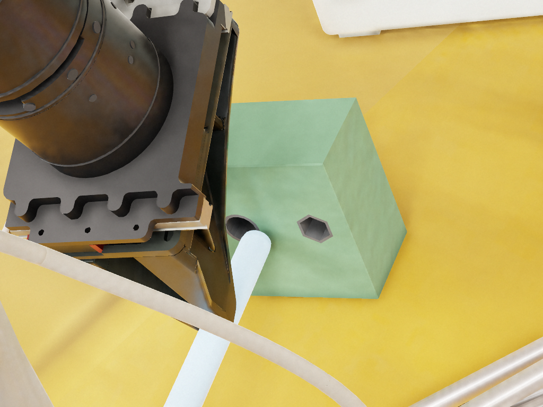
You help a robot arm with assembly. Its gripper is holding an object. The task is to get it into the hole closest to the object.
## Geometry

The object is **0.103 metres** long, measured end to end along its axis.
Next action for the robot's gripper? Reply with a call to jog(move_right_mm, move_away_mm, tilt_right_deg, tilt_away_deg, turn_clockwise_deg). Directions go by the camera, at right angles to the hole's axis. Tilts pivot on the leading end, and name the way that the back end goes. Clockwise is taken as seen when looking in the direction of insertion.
jog(-8.4, 3.7, -3, 2, 0)
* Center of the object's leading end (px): [258, 238]
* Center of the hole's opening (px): [241, 228]
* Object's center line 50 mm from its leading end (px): [219, 324]
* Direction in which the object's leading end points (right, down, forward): [0.30, -0.68, 0.67]
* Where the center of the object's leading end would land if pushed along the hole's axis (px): [261, 233]
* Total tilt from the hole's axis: 3°
